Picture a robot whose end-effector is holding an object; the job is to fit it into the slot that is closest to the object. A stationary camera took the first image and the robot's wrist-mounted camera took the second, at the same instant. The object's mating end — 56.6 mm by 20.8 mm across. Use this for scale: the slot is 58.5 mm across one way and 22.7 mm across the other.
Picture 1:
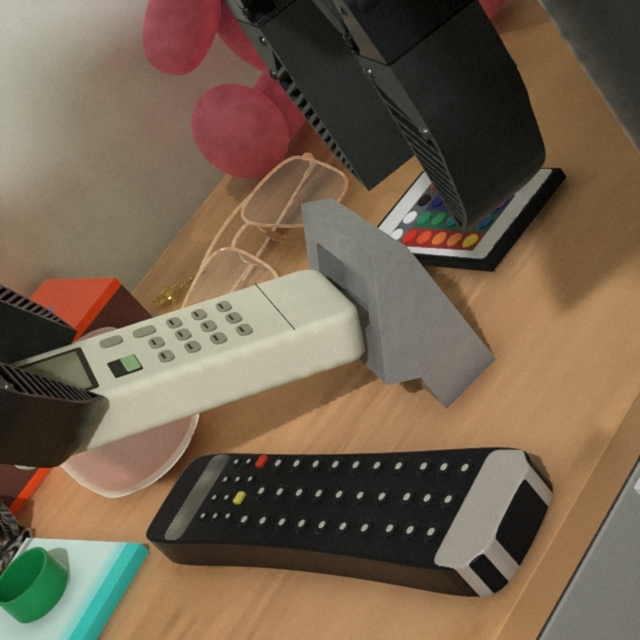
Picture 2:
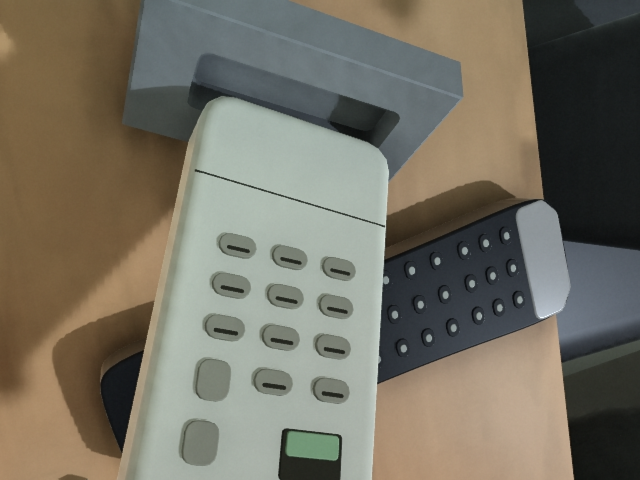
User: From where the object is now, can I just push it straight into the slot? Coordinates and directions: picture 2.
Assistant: No. Swing the object's rear end 6° toward the viewer, pivoting on its leading end. Roll it 3° anticlockwise, as seen from its rear end. Move the object 9 mm toward the viewer. Then push it straight in.

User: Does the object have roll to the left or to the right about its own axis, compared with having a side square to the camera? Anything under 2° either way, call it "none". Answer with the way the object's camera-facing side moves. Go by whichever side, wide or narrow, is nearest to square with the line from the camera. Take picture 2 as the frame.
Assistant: Right
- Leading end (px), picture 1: [342, 308]
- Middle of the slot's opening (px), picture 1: [342, 286]
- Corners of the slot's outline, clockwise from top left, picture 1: [315, 241], [364, 278], [371, 335], [322, 293]
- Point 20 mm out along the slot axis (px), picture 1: [294, 297]
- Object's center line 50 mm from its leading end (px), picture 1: [223, 348]
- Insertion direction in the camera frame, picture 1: [0.94, -0.21, 0.26]
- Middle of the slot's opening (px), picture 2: [294, 110]
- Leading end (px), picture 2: [292, 134]
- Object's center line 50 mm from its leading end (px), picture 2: [272, 293]
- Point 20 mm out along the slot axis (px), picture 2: [288, 166]
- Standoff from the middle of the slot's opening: 2 mm
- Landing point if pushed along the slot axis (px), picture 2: [292, 129]
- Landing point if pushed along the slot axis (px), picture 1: [346, 307]

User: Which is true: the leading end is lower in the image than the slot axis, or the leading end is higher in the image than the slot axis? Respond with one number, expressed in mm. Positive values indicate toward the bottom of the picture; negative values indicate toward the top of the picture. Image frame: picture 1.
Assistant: 9
